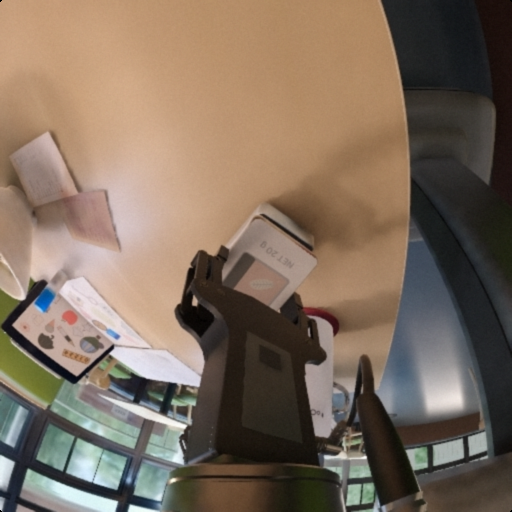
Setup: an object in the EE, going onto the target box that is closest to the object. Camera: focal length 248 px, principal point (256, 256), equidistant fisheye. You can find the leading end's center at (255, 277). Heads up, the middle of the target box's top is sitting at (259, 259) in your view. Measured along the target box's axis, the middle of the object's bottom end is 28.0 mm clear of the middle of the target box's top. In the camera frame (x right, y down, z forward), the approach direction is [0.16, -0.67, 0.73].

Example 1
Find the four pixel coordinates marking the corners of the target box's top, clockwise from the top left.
(260, 209), (317, 249), (258, 296), (210, 269)

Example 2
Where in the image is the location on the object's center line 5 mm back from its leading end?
(255, 280)

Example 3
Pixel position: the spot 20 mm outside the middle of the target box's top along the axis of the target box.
(255, 275)

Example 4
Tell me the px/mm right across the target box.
1.1

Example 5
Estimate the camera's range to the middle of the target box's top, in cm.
22.7 cm

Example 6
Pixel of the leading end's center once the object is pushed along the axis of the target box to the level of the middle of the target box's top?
(260, 255)

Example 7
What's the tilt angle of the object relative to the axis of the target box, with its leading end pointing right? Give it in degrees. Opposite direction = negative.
-6

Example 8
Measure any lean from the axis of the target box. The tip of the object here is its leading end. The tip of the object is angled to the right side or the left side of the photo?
It is angled to the left side.

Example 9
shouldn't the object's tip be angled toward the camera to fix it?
yes

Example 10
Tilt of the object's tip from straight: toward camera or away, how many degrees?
Away, 24°

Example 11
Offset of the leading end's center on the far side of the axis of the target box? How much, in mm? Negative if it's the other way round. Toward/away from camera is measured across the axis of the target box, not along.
-6.2

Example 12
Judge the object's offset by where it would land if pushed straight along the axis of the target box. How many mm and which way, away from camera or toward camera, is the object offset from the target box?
6.2 mm toward the camera.
